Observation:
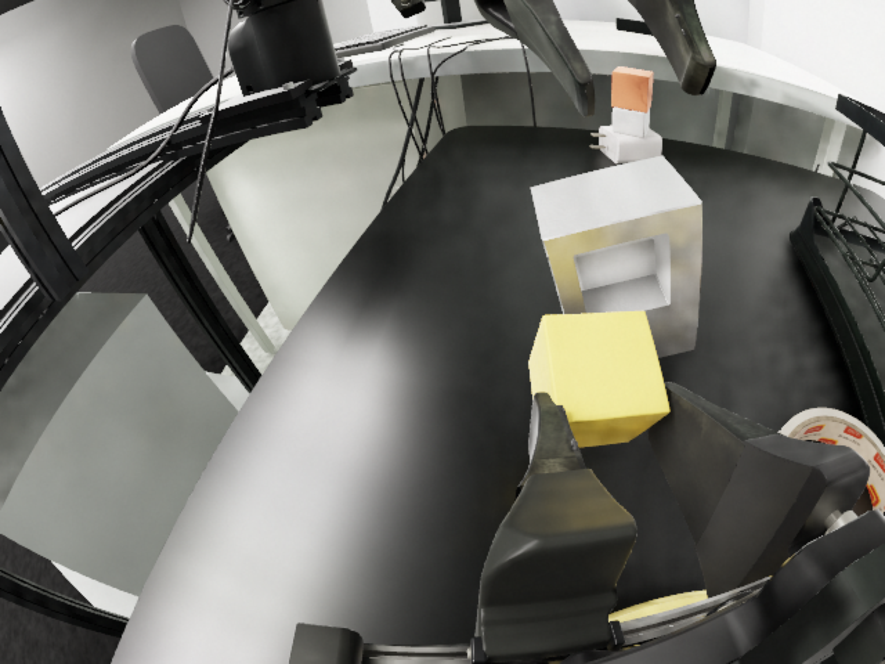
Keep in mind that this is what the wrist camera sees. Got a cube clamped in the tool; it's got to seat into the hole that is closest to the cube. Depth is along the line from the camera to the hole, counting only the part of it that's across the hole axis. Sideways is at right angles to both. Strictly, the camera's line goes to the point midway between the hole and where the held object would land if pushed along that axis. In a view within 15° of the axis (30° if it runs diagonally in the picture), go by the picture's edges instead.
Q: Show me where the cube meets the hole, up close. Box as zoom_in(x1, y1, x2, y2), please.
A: zoom_in(310, 70, 710, 470)
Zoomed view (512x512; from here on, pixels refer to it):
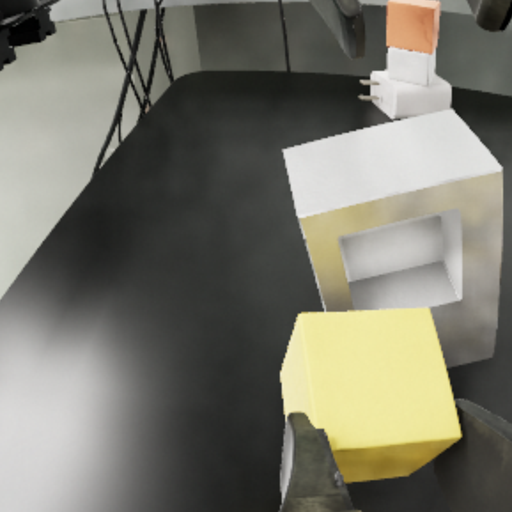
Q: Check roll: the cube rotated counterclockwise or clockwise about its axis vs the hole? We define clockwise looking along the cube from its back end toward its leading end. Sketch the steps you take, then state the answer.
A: Across its leading end, its midline runs from (287, 345) to (408, 338)
Matched to the hole, that would run from (288, 354) to (412, 328)
So it's rolled about 20° clockwise
Answer: clockwise
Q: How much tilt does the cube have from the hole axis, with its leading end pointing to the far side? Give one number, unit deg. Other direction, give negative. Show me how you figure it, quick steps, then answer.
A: Leading end at (350, 341)
30 mm back along its center line: (369, 450)
If it were straight, that would be at (368, 437)
The difference has a component of 16.6 px to the far side
At about 2.08 px/mm, that's 16.6 / 2.08 = 8.0 mm
Its back end leans asin(8.0 / 30) = 15° that way, so its leading end points to the near side
Answer: -15
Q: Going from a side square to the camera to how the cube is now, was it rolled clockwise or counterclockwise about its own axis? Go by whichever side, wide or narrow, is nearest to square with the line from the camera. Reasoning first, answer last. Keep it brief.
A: Across its leading end, its midline runs from (287, 345) to (408, 338)
Square to the camera, that would run from (288, 354) to (412, 328)
So it's rolled about 20° clockwise
Answer: clockwise
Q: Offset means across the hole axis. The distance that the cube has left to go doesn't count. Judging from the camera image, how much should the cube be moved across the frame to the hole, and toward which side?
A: 21.4 mm toward the right
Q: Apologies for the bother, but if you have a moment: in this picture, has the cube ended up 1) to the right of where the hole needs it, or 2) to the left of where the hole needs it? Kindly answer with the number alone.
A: 2
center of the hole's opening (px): (406, 269)
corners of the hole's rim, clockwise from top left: (336, 236), (460, 207), (462, 299), (356, 324)
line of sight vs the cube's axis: 65°
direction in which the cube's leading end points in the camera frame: [-0.03, -0.88, 0.48]
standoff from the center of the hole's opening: 25.6 mm
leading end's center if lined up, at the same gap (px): (428, 331)
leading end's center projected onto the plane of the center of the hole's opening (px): (336, 278)
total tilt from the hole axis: 16°
